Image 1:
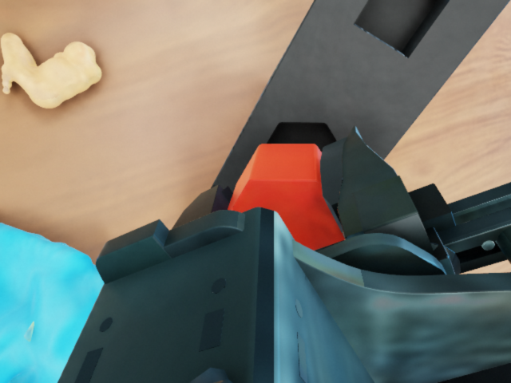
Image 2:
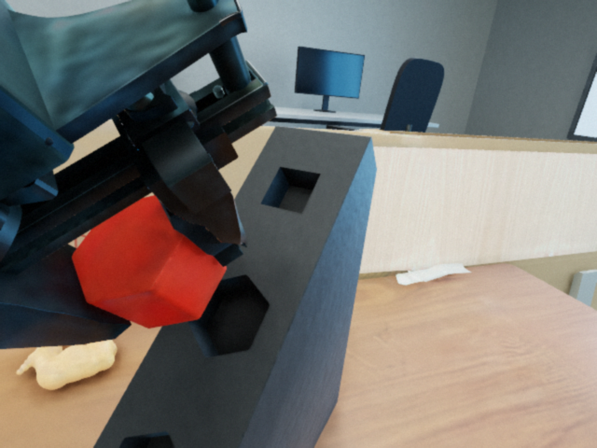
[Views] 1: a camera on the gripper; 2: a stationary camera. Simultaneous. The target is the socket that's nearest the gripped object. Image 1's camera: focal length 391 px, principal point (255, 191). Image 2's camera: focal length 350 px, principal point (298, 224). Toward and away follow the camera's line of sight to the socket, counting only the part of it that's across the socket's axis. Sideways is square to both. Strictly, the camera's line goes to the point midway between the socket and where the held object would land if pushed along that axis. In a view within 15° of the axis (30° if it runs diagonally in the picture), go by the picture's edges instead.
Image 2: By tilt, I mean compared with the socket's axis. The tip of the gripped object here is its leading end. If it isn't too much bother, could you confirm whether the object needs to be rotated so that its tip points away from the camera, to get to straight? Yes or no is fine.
No
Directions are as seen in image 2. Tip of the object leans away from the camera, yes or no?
Yes
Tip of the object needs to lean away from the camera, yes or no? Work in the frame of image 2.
No
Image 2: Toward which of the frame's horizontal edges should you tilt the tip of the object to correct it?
Toward the top edge
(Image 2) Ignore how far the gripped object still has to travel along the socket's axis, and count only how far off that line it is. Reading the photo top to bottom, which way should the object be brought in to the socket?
Toward the bottom
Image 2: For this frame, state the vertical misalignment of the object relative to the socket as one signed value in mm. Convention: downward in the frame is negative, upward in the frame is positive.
+0.9 mm
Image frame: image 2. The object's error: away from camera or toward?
Away from the camera.
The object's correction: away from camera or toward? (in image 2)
Toward the camera.
